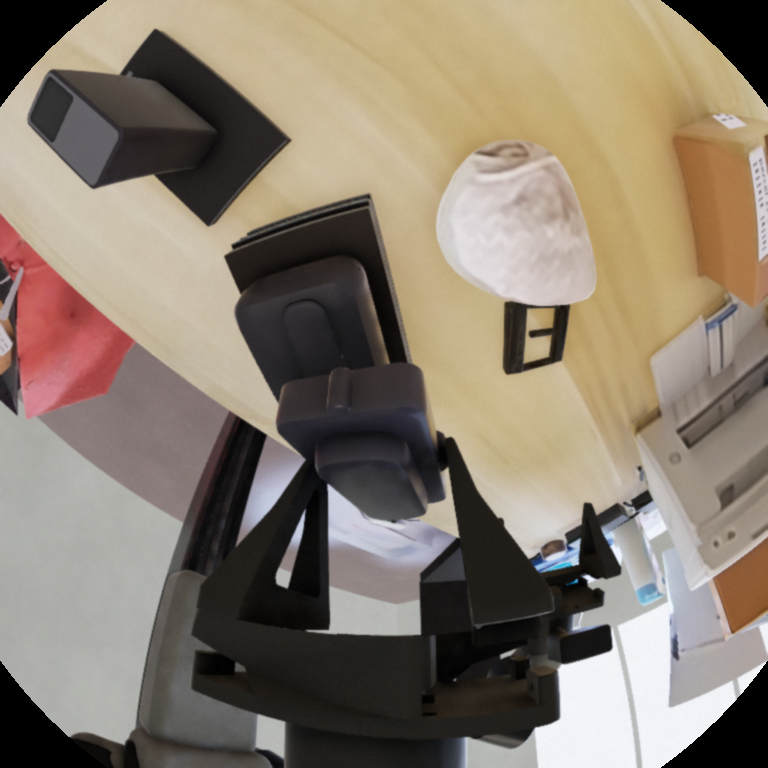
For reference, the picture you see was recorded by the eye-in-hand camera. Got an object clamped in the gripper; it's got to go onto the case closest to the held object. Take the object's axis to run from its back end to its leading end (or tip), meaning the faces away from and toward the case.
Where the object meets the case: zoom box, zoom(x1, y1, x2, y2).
zoom(180, 240, 520, 580)
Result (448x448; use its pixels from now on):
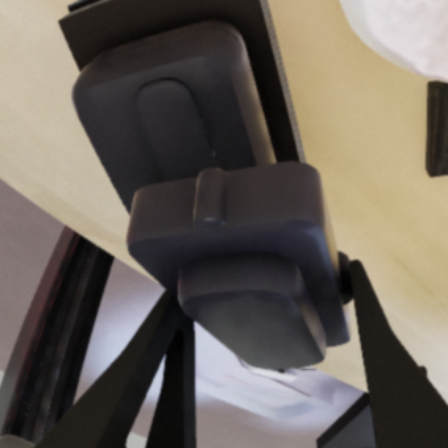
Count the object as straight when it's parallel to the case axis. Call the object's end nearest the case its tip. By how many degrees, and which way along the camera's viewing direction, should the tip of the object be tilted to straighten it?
15° away from the camera
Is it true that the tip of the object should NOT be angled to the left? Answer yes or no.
yes
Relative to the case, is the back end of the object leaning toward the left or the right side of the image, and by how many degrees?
Toward the right side, 2 degrees
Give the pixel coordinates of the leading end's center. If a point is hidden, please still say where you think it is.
[265, 267]
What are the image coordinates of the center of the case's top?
[196, 190]
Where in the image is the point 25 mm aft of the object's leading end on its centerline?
[266, 340]
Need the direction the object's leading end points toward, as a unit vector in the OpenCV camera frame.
[-0.02, -0.80, 0.60]
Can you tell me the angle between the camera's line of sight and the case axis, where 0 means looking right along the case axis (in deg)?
39°
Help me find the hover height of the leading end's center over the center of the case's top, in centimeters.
4.10 cm
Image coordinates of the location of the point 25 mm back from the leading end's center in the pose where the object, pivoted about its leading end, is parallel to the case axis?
[265, 331]
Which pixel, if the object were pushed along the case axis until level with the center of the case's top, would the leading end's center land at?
[264, 190]
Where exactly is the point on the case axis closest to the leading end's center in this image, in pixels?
[183, 266]
